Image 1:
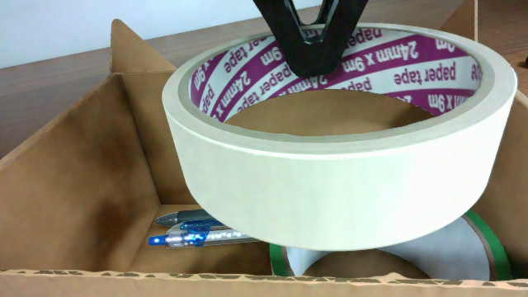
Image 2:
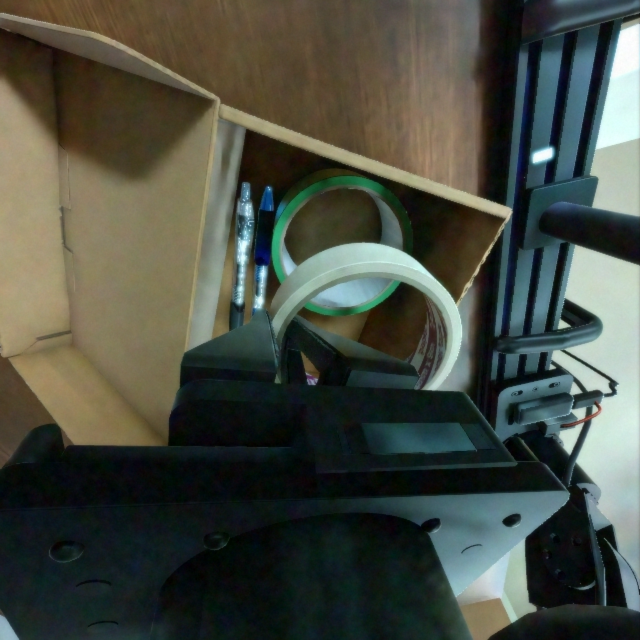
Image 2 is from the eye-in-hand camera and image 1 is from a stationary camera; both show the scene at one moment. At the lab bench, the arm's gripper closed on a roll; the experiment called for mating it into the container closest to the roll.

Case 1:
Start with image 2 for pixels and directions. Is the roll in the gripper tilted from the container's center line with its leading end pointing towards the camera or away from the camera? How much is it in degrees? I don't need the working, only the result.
1 degree towards
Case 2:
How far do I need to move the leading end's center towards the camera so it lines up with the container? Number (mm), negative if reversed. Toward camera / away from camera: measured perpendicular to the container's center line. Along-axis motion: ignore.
-9
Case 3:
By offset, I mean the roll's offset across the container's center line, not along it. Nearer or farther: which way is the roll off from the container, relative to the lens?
Nearer
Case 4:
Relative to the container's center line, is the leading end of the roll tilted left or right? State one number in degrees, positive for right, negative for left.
+1
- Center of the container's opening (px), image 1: x=269, y=129
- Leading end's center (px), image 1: x=324, y=139
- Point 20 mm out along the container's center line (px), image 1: x=264, y=78
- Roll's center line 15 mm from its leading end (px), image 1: x=324, y=96
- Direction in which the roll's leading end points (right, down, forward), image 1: [0.11, 0.83, 0.54]
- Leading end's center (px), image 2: x=354, y=327
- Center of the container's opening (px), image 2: x=314, y=346
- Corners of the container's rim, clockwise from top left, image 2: x=217, y=117, x=503, y=216, x=364, y=464, x=175, y=443
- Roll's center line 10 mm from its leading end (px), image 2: x=358, y=338
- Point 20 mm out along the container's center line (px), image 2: x=317, y=369
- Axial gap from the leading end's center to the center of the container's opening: 5 mm
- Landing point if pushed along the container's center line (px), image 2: x=352, y=323
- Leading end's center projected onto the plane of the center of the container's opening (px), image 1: x=324, y=151
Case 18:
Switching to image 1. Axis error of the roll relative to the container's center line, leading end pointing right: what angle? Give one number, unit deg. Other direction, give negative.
+1
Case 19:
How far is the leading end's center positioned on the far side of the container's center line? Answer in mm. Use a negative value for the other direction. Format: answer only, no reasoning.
-17
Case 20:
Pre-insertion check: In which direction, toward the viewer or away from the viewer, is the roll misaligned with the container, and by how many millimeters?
Toward the viewer, 17 mm
